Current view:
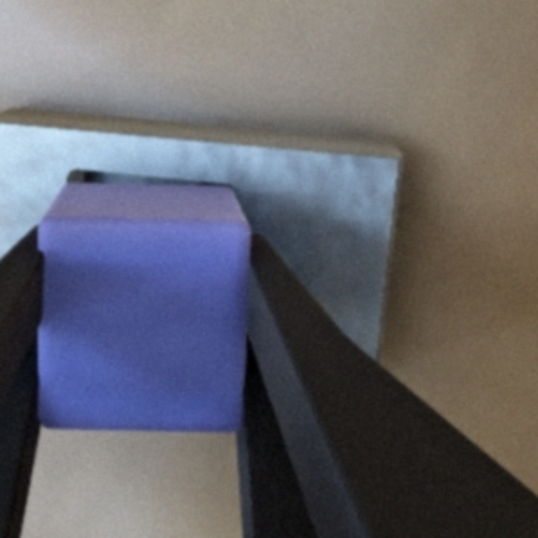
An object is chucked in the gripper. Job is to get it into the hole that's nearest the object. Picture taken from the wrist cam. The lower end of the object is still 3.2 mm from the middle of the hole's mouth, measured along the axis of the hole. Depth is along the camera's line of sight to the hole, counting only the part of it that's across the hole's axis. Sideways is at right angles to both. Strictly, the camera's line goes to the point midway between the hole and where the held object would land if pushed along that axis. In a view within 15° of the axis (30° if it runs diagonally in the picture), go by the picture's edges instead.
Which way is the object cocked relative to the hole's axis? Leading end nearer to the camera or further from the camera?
further

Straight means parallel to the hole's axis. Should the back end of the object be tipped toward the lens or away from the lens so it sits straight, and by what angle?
Away from the lens, 6°

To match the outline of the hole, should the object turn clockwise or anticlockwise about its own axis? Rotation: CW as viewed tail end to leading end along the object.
clockwise

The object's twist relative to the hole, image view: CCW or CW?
CCW

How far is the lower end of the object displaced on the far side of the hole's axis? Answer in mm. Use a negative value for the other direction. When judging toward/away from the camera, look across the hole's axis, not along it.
-0.5

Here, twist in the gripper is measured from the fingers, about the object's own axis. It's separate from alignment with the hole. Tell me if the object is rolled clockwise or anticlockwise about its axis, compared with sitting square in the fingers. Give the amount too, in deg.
2° anticlockwise

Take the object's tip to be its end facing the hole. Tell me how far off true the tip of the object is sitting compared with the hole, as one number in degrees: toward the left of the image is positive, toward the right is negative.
8°

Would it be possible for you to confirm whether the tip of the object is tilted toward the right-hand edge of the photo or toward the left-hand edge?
It is tilted toward the left-hand edge.

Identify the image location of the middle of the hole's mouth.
[146, 266]

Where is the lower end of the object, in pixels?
[145, 270]

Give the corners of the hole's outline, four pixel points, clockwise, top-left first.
[67, 168], [241, 185], [226, 364], [59, 341]

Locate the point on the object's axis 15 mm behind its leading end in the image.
[143, 301]

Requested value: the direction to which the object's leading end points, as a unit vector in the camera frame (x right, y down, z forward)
[0.00, -0.14, 0.99]

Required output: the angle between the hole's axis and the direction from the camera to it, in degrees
21

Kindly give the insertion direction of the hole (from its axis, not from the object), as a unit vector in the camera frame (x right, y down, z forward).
[0.17, -0.15, 0.97]

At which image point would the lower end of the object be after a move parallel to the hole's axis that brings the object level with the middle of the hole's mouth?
[149, 264]

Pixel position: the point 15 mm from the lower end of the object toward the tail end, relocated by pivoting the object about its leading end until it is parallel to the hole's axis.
[126, 302]
